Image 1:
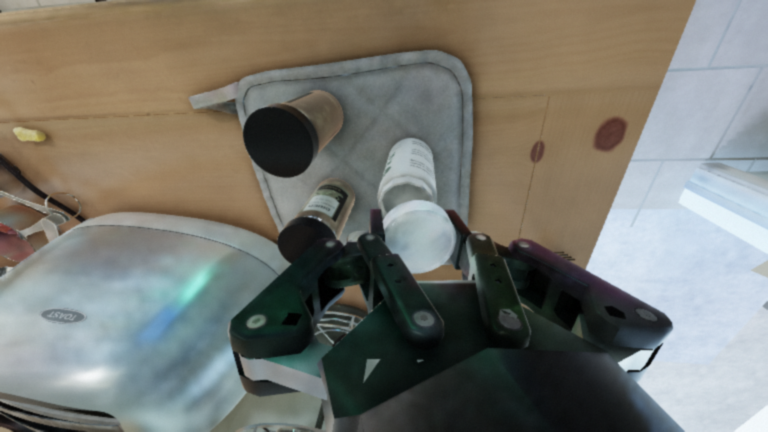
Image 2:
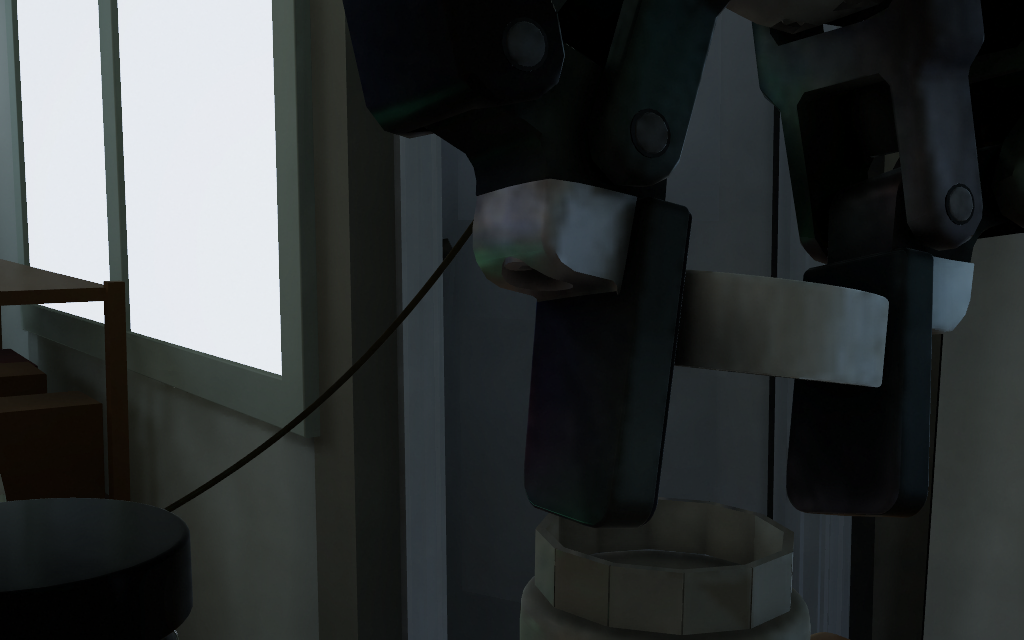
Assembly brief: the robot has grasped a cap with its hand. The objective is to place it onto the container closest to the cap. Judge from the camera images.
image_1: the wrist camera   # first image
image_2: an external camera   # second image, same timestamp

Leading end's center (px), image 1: (415, 232)
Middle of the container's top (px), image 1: (405, 206)
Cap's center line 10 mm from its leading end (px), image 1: (418, 241)
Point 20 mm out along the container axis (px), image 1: (404, 223)
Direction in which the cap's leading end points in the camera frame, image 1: [-0.05, -0.47, 0.88]
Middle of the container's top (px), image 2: (664, 530)
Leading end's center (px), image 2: (723, 370)
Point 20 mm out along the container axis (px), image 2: (668, 389)
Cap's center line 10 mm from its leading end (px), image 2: (730, 298)
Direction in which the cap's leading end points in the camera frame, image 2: [-0.11, 0.99, -0.03]
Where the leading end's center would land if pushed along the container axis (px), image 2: (717, 530)
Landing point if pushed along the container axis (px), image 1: (415, 212)
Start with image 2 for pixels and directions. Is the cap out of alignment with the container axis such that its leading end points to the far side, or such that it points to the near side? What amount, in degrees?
Near side, 9 degrees
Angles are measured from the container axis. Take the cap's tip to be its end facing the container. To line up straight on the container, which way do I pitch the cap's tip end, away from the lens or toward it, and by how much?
Away from the lens, 9°
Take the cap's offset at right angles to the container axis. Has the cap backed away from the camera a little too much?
Yes
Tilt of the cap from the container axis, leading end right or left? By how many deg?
Left, 4 degrees
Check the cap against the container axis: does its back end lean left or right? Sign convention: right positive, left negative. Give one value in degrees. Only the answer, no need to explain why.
4
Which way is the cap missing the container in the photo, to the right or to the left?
It's missing it to the right.
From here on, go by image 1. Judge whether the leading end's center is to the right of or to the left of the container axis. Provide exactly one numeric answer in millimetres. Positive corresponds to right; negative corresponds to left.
6
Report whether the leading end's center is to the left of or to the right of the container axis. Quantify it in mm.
Right, 6 mm
